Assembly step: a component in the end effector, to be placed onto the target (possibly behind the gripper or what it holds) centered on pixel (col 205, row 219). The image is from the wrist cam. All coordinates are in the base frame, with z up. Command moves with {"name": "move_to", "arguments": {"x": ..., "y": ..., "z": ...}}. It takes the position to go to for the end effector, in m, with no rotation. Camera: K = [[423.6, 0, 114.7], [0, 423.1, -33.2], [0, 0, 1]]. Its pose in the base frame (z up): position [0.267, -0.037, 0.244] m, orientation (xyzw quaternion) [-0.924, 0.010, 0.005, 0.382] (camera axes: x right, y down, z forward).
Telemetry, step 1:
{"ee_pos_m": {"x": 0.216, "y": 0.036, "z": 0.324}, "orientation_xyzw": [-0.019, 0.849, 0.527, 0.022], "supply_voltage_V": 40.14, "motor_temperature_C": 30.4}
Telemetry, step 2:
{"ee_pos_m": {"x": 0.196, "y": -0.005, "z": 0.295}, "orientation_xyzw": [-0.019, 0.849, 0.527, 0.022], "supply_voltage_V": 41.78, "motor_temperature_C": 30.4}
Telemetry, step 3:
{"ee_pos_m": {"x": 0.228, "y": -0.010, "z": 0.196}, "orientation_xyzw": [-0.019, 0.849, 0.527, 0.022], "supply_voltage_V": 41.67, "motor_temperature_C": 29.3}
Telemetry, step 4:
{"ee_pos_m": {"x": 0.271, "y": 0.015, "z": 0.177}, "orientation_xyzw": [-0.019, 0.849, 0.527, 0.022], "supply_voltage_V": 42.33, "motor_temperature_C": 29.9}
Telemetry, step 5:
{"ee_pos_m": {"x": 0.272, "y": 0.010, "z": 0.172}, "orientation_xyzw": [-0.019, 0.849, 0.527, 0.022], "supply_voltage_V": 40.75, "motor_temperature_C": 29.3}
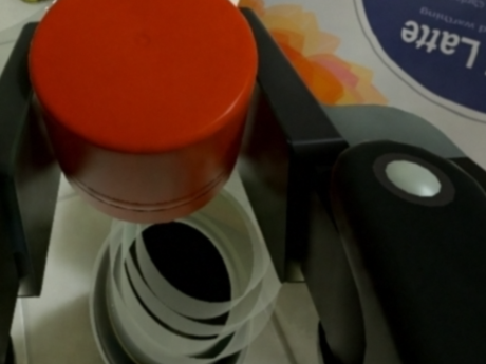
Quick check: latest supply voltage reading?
40.75 V
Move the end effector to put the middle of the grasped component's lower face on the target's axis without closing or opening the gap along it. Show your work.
Now at {"x": 0.272, "y": 0.010, "z": 0.172}
Move by {"x": 0.009, "y": -0.014, "z": 0.000}
x: 0.272 + 0.009 = 0.281
y: 0.010 - 0.014 = -0.004
z: 0.172 + 0.000 = 0.172
Final answer: {"name": "move_to", "arguments": {"x": 0.281, "y": -0.004, "z": 0.172}}
